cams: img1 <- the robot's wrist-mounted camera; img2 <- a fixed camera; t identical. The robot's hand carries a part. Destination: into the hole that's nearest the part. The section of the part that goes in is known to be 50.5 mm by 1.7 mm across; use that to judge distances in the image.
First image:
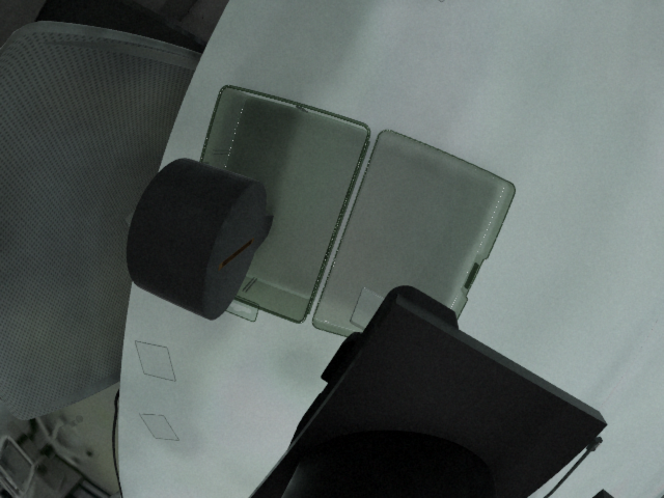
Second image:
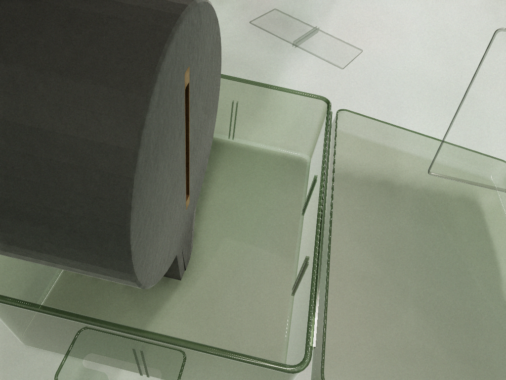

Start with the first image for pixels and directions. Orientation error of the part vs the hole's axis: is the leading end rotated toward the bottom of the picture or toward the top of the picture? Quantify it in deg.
up, 10.4°
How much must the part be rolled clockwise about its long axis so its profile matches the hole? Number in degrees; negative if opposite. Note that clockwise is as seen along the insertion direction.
-0.8
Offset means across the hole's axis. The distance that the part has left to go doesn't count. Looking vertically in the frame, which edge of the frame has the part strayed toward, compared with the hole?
The bottom edge
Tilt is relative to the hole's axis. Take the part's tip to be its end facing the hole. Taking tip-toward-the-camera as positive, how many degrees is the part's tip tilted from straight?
-2.5 degrees
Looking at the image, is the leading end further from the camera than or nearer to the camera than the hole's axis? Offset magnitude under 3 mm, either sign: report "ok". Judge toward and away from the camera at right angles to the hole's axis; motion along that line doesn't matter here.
nearer
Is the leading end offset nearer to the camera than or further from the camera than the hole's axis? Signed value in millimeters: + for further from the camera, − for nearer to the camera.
-32.1
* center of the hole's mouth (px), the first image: x=238, y=252
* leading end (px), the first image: x=357, y=301
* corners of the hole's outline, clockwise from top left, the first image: x=222, y=262, x=252, y=239, x=250, y=243, x=221, y=267
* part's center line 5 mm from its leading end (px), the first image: x=364, y=306
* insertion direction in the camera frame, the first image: [-0.94, -0.34, 0.01]
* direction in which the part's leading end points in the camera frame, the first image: [-0.87, -0.49, 0.07]
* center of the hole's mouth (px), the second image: x=187, y=150
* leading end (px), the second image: x=456, y=112
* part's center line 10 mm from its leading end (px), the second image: x=492, y=119
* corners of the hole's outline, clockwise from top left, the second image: x=189, y=82, x=189, y=195, x=186, y=202, x=185, y=89
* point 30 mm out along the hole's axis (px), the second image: x=270, y=169
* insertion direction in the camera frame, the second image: [-0.97, -0.22, 0.03]
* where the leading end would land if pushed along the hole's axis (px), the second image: x=196, y=55
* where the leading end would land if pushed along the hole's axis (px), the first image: x=222, y=252
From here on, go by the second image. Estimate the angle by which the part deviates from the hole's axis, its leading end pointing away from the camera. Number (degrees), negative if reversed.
10.7
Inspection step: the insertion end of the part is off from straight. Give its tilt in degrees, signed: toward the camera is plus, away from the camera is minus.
-10.7°
